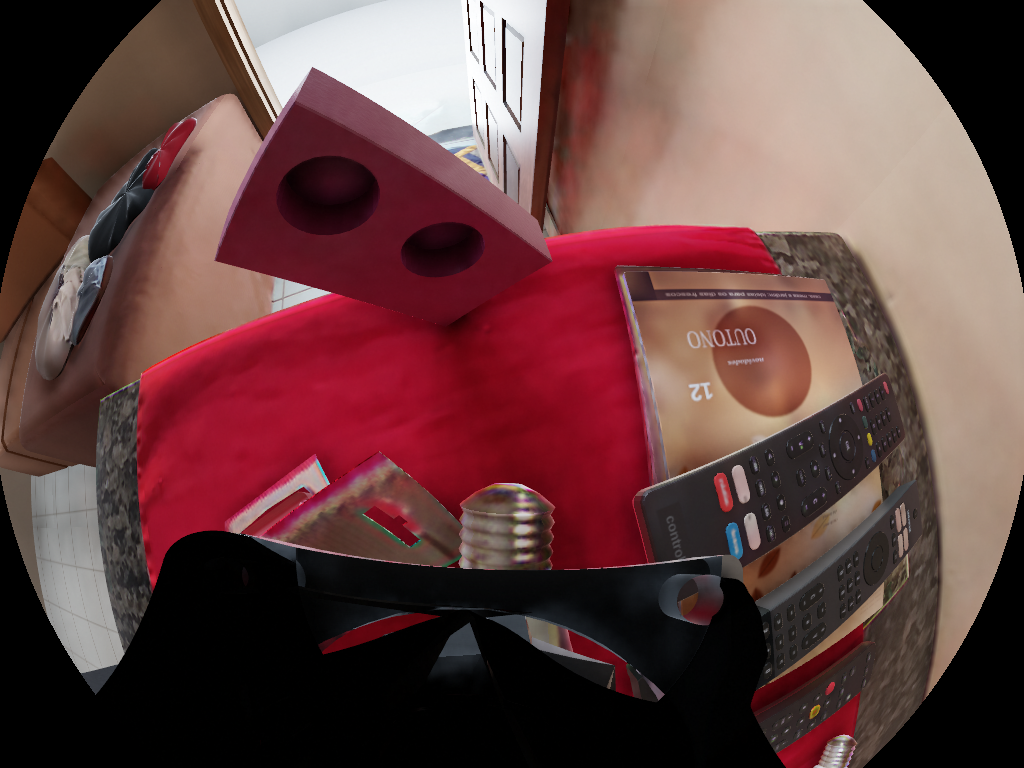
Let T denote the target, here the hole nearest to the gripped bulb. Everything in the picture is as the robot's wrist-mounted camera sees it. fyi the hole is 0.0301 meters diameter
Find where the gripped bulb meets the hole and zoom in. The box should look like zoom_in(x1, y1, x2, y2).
zoom_in(230, 160, 720, 650)
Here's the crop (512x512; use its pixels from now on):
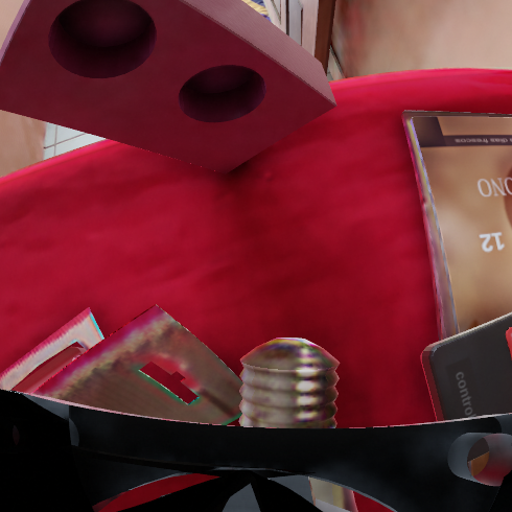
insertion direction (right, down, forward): [-0.23, -0.93, 0.29]
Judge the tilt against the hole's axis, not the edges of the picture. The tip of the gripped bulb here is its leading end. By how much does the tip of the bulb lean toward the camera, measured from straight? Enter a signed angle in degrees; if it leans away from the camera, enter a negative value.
7°
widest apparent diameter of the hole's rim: 89 px
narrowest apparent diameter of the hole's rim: 56 px
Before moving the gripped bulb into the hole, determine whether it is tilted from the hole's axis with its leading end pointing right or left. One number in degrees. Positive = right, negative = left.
+15
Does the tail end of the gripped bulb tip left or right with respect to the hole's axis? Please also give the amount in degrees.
left, 15 degrees
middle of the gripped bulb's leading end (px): (290, 339)
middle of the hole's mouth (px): (222, 96)
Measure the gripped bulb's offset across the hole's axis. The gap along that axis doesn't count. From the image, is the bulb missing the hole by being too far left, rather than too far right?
No
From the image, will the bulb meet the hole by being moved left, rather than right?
Yes
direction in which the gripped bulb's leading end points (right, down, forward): [0.03, -0.98, 0.18]
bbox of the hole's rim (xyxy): [178, 65, 266, 122]
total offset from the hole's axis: 0.0049 m
